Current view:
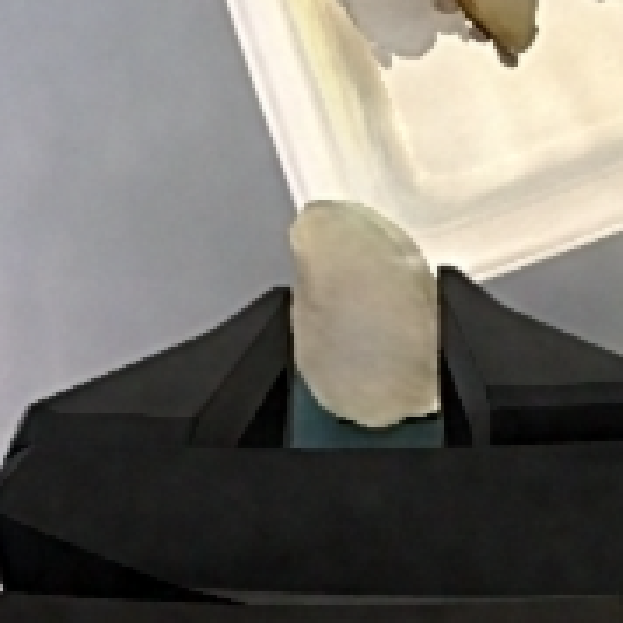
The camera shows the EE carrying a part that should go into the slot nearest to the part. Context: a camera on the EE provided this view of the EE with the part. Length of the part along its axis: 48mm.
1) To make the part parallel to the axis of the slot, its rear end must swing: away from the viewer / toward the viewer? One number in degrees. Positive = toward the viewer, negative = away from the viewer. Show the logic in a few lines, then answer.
Leading end at (386, 423)
30 mm back along its center line: (358, 290)
If it were straight, that would be at (356, 268)
The difference has a component of 18.3 px toward the viewer
At about 3.05 px/mm, that's 18.3 / 3.05 = 6.0 mm
Its rear end leans asin(6.0 / 30) = 12° that way, so its leading end points away from the viewer
So: -12
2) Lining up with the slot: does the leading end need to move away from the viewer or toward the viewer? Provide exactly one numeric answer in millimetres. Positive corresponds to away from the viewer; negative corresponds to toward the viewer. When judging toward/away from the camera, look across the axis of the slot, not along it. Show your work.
Leading end at (386, 423), slot at (417, 414)
Gap along the axis ≈ 0.9 mm
Pushed straight in, it lands at (386, 428)
Its miss has a component of 8.0 px toward the viewer
Scale that way ≈ 3.35 px/mm
Offset = 8.0 / 3.35 = 2.4 mm
So: 2.4
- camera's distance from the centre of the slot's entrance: 22.2 cm
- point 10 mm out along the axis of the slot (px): (408, 365)
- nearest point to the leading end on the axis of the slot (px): (416, 410)
